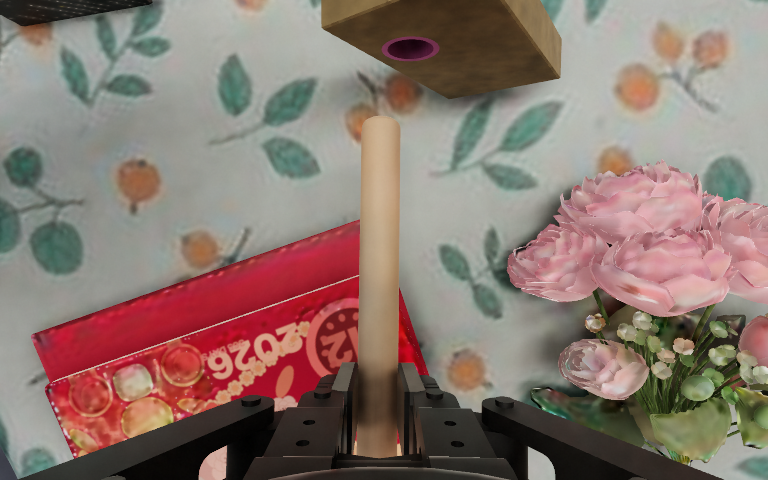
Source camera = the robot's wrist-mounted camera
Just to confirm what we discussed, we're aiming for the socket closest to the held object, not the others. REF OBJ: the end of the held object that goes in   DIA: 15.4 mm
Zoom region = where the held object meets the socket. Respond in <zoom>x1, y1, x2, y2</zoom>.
<zoom>270, 0, 570, 300</zoom>
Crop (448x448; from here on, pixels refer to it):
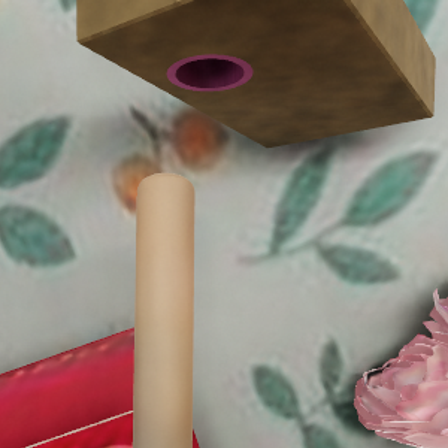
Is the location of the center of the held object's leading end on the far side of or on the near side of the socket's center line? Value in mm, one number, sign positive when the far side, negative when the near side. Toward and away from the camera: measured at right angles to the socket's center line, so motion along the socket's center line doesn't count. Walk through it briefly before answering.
Leading end at [166, 176], socket at [209, 74]
Gap along the axis ≈ 30.7 mm
Pushed straight in, it lands at [166, 57]
Its miss has a component of 17.4 px to the near side
Scale that way ≈ 1.64 px/mm
Offset = 17.4 / 1.64 = 10.6 mm
So: -10.6
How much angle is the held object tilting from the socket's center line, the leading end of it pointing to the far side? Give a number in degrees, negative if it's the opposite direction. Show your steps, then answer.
If it were straight, the held object would be seen about 76° from end-on
It's seen about 69° from end-on
Its rear end leans 76 - 69 = 7° to the near side, so its leading end points to the far side
So: 7
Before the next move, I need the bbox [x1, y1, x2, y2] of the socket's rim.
[175, 58, 244, 88]
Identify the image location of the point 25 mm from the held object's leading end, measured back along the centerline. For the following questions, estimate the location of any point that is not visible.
[165, 269]
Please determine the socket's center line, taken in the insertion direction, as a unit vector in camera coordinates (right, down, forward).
[0.01, -1.00, -0.06]
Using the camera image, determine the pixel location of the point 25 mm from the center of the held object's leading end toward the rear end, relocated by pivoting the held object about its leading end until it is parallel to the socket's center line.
[165, 271]
